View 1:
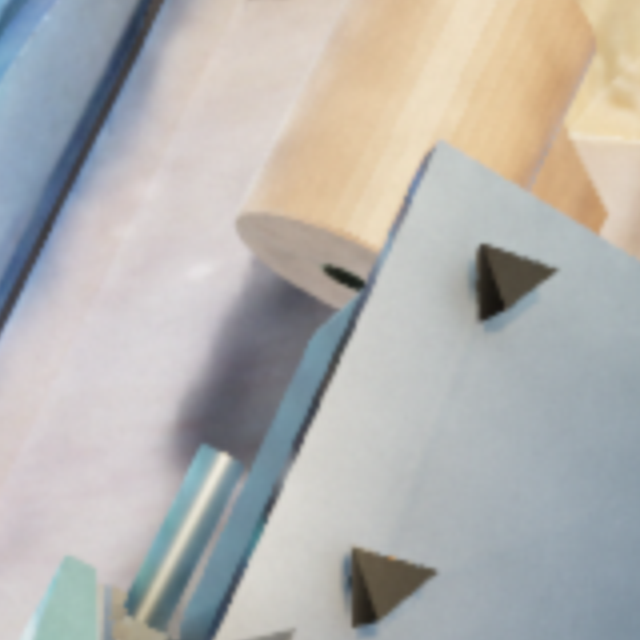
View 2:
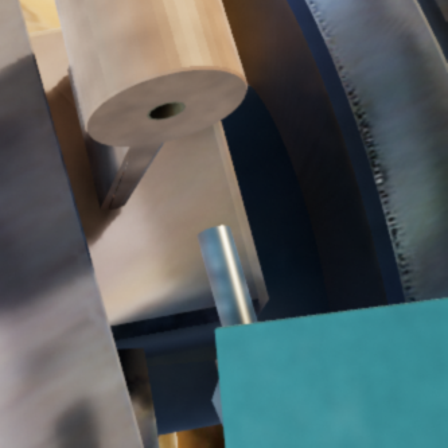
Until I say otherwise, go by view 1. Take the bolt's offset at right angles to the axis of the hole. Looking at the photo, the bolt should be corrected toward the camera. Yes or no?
No
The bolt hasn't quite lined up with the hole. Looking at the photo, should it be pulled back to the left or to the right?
It should be pulled back to the right.
